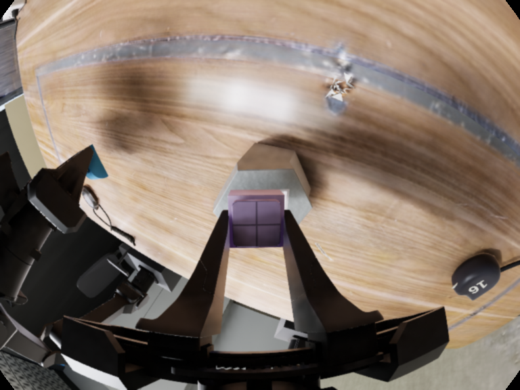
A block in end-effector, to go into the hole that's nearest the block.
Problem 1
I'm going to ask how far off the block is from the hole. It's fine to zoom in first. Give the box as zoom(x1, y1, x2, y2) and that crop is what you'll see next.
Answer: zoom(170, 120, 320, 270)
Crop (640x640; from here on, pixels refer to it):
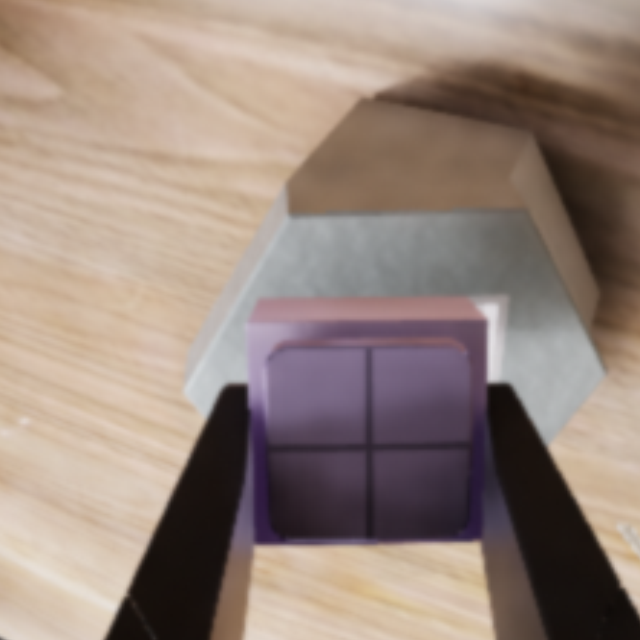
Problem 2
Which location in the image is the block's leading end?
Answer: [363, 398]
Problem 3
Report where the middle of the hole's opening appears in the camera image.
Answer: [402, 385]
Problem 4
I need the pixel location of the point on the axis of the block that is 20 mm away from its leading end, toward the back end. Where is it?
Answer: [368, 439]
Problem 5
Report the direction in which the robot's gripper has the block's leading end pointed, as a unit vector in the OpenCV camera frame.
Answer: [-0.05, -0.18, 0.98]
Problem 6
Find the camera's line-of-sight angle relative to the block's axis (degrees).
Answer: 15°
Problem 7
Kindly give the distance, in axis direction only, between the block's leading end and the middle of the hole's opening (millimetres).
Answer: 28 mm
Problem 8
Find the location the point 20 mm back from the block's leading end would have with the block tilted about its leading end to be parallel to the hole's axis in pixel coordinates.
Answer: [378, 485]
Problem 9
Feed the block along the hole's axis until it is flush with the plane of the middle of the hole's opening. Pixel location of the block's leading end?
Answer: [348, 306]
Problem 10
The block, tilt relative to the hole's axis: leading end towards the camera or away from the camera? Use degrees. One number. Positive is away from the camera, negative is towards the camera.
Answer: 21
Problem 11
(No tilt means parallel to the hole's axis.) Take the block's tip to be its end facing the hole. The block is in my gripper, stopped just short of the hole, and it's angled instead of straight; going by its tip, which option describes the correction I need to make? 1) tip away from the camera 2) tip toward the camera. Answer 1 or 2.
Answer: 2
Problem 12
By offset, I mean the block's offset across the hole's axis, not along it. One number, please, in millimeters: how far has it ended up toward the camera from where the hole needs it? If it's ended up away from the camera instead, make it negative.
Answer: +19 mm
